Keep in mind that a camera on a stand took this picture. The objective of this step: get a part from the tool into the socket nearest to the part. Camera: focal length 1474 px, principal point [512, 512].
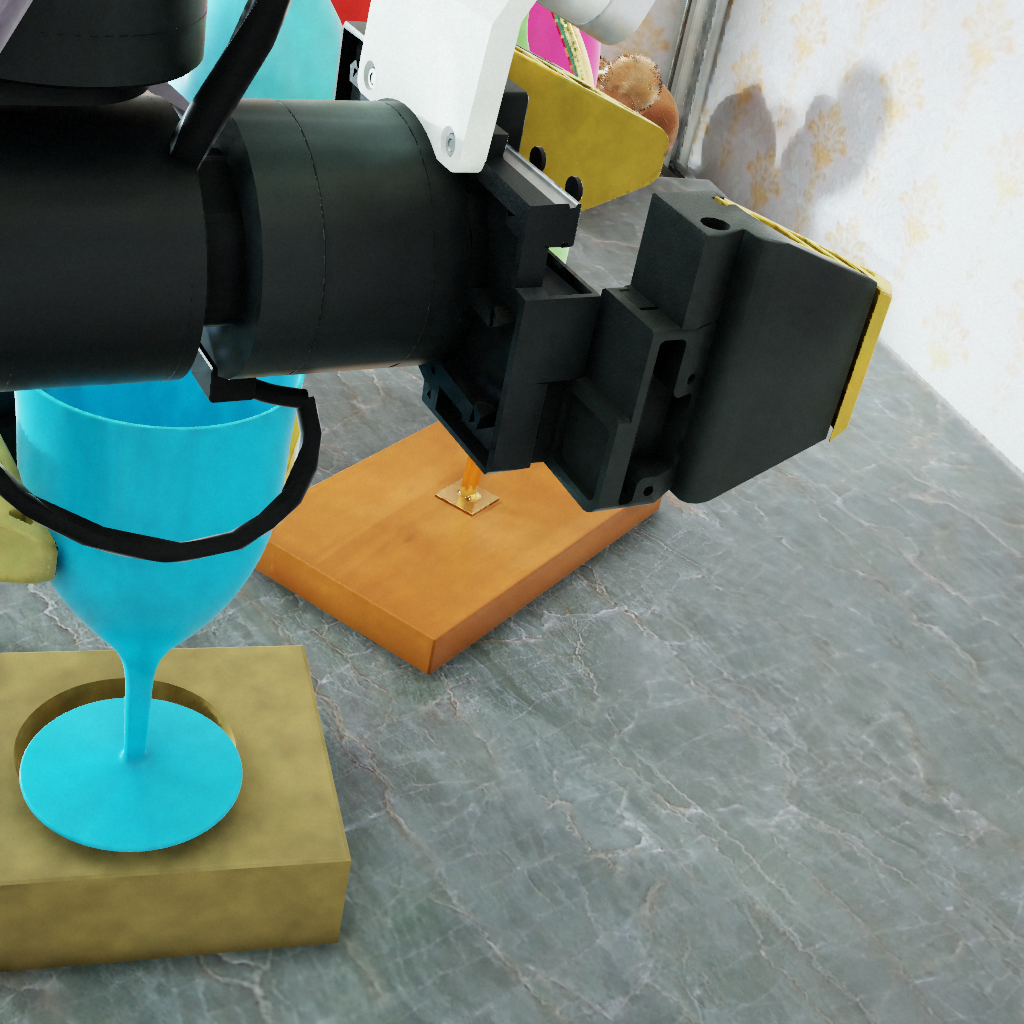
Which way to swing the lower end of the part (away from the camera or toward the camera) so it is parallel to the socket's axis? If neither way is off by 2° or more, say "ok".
ok

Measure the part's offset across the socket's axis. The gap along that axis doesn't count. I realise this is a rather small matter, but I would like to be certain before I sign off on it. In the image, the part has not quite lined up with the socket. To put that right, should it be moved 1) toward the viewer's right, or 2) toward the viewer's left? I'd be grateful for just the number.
2

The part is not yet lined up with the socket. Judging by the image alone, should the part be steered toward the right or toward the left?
Toward the left

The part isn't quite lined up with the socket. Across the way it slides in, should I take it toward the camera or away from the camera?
away

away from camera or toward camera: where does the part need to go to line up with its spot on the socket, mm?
away from camera, 21.1 mm

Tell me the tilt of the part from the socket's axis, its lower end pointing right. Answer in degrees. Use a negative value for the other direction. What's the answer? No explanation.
-0.6
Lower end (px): [133, 772]
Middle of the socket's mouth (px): [127, 748]
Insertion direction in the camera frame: [-0.17, 0.83, 0.54]
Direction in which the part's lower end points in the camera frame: [-0.18, 0.82, 0.54]
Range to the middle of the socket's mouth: 56.2 cm
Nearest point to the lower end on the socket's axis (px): [127, 731]
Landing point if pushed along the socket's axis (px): [132, 789]
